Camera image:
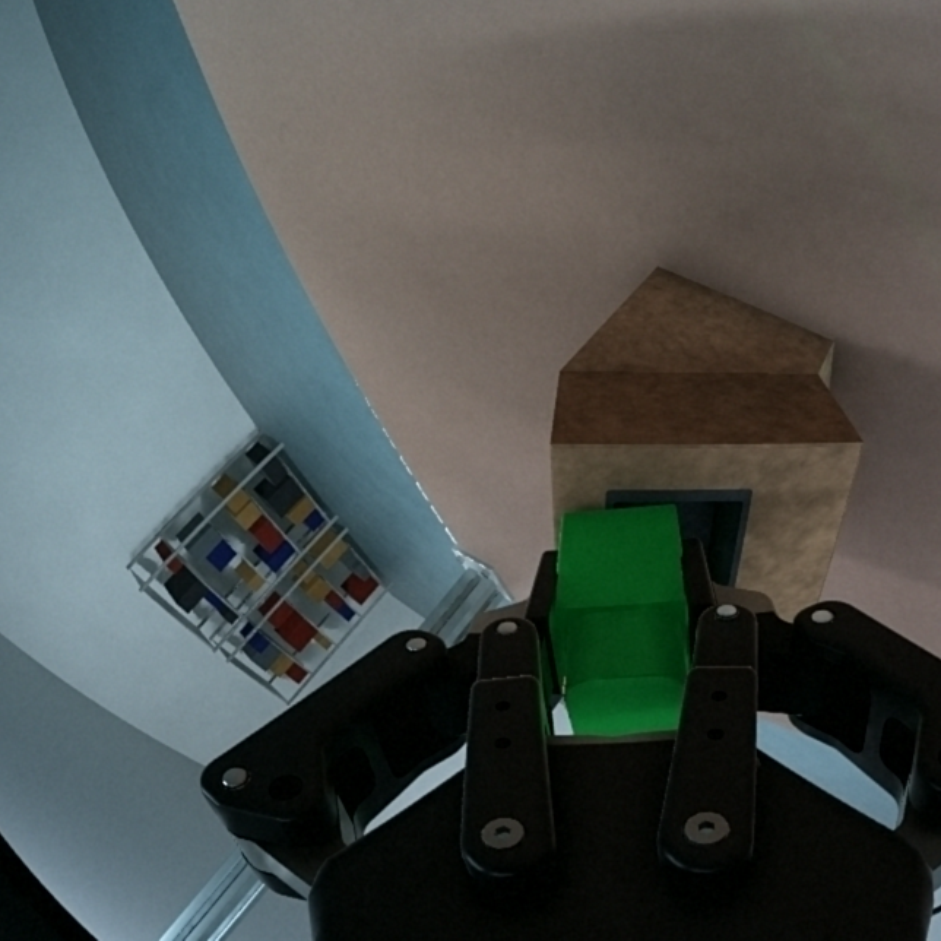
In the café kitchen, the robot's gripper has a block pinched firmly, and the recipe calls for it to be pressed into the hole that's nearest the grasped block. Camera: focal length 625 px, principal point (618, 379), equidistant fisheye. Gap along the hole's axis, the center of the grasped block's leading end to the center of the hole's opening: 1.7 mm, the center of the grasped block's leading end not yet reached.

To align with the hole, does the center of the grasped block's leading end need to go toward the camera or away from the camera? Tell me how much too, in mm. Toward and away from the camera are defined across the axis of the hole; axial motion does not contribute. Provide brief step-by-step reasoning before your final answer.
Leading end at (627, 588), hole at (670, 587)
Gap along the axis ≈ 1.7 mm
Pushed straight in, it lands at (627, 584)
Its miss has a component of 7.1 px toward the camera
Scale that way ≈ 2.24 px/mm
Offset = 7.1 / 2.24 = 3.2 mm
Final answer: Away, 3.2 mm
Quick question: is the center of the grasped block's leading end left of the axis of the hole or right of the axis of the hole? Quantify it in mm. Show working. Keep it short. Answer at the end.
Leading end at (627, 588), hole at (670, 587)
Gap along the axis ≈ 1.7 mm
Pushed straight in, it lands at (627, 584)
Its miss has a component of 42.6 px left
Scale that way ≈ 3.26 px/mm
Offset = 42.6 / 3.26 = 13.1 mm
Final answer: Left, 13.1 mm
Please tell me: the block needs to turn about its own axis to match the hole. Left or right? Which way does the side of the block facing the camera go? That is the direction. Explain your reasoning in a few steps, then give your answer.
Across its leading end, its midline runs from (576, 592) to (679, 584)
Matched to the hole, that would run from (575, 588) to (679, 588)
So it's rolled about 6° left
Final answer: Right
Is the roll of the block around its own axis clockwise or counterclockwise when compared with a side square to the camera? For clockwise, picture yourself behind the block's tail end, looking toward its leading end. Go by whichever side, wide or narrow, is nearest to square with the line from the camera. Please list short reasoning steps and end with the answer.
Across its leading end, its midline runs from (576, 592) to (679, 584)
Square to the camera, that would run from (576, 590) to (679, 586)
So it's rolled about 3° counterclockwise
Final answer: Counterclockwise
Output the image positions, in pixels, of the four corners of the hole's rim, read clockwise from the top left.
(613, 501), (743, 500), (715, 653), (609, 655)
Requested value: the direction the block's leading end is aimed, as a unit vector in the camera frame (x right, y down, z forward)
[-0.01, -0.43, 0.90]
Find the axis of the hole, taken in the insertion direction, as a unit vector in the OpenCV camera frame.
[-0.03, -0.45, 0.89]
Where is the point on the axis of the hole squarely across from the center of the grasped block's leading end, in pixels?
(671, 591)
